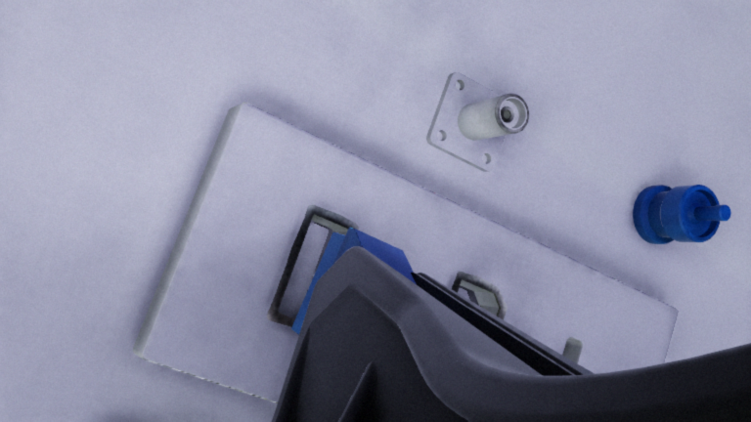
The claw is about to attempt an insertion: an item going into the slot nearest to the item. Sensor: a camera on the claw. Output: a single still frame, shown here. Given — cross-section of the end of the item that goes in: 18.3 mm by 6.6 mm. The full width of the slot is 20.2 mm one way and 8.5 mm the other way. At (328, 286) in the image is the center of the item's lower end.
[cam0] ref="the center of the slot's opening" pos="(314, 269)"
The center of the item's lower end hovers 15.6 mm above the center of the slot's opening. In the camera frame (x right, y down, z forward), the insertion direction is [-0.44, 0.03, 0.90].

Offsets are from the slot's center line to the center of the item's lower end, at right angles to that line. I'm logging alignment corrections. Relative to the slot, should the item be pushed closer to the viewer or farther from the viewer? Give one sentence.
It should be pushed farther from the viewer.
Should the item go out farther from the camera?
Yes
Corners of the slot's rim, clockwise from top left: (313, 212), (350, 228), (316, 327), (276, 312)
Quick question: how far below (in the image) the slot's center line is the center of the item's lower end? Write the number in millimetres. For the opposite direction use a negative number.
2.8
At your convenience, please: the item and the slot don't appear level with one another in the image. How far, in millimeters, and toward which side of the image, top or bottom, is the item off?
Toward the bottom, 2.8 mm
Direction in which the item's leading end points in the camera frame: [-0.38, -0.09, 0.92]
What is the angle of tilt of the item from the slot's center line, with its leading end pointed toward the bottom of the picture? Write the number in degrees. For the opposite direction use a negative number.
-7
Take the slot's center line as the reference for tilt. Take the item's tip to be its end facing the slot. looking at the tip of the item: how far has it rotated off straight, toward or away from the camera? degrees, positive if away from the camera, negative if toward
+3°
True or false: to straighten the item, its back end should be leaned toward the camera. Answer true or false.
false
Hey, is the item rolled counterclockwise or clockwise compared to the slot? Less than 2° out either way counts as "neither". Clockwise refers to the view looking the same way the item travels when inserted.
neither
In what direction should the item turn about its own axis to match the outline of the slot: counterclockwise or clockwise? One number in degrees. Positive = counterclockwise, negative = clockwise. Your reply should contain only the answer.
1
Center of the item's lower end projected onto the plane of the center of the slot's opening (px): (296, 282)
